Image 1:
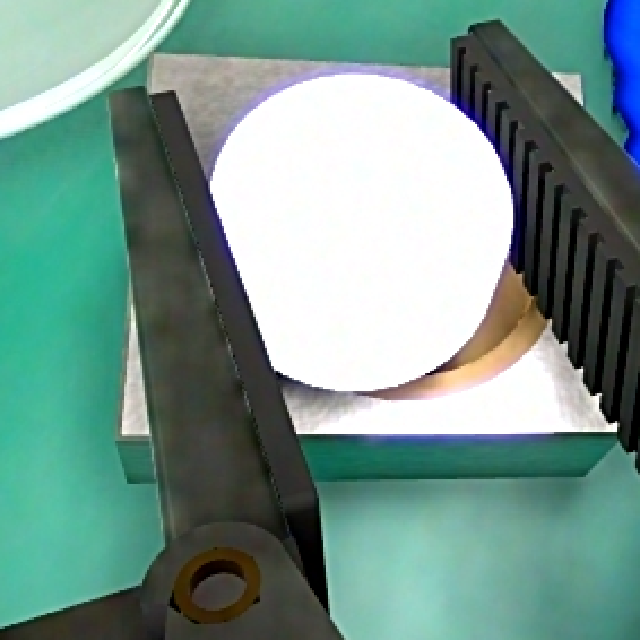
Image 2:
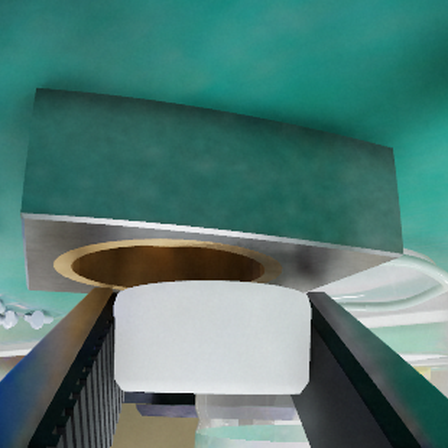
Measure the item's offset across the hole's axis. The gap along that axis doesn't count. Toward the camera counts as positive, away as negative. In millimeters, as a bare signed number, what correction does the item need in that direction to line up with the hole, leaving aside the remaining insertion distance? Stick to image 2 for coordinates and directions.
-2.6
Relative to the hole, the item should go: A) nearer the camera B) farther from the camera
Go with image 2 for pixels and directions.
B
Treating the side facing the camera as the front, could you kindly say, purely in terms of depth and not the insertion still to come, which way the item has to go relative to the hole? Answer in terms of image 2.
Toward the back
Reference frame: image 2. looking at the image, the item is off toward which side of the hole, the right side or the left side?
the right side
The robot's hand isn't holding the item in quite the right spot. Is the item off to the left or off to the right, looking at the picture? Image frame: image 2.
It's off to the right.
